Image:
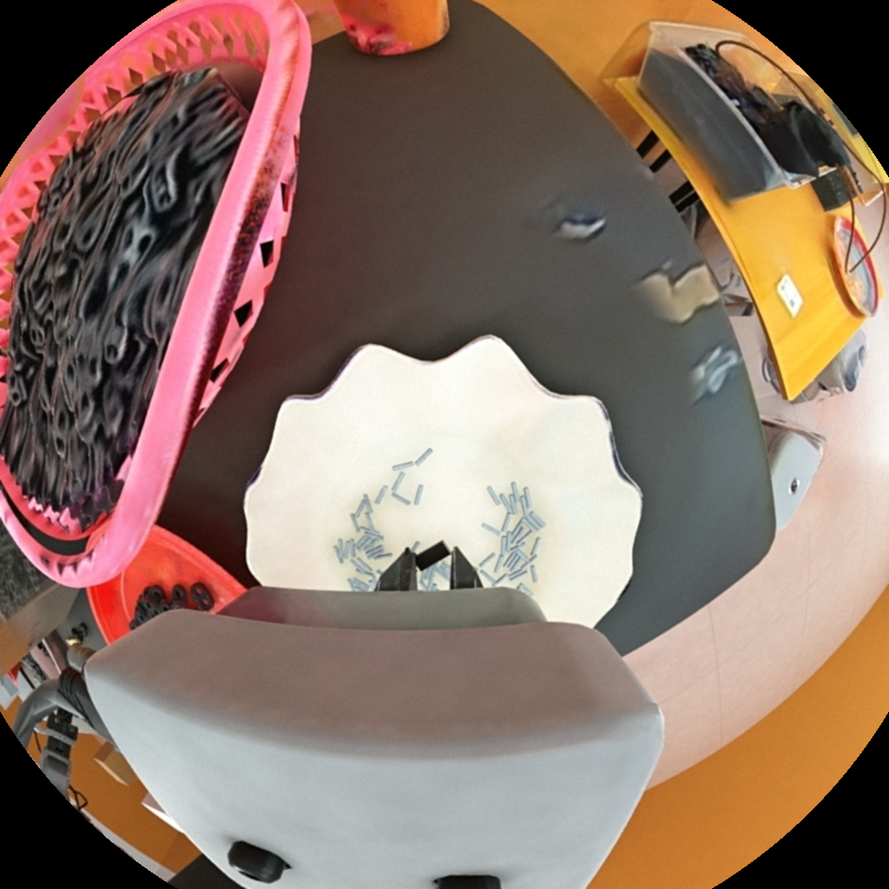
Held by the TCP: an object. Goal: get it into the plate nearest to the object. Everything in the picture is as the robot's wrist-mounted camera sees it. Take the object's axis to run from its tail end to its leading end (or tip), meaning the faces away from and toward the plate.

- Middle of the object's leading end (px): (432, 554)
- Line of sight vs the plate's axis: 29°

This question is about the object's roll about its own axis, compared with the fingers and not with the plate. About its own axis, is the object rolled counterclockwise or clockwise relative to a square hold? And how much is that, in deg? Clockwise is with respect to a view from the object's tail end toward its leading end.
Counterclockwise, 29°

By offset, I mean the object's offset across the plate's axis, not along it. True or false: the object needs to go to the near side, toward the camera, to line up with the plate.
False

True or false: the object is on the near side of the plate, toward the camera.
True
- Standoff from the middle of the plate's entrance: 13 mm
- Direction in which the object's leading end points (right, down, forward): [0.02, -0.05, 1.00]

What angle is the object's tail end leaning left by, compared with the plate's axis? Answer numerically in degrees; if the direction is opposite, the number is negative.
0
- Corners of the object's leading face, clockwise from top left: (412, 556), (442, 538), (451, 551), (422, 568)
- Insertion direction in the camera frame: [0.04, -0.17, 0.98]
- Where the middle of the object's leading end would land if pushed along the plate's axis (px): (434, 540)

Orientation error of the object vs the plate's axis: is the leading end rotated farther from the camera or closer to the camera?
Farther
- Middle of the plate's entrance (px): (437, 562)
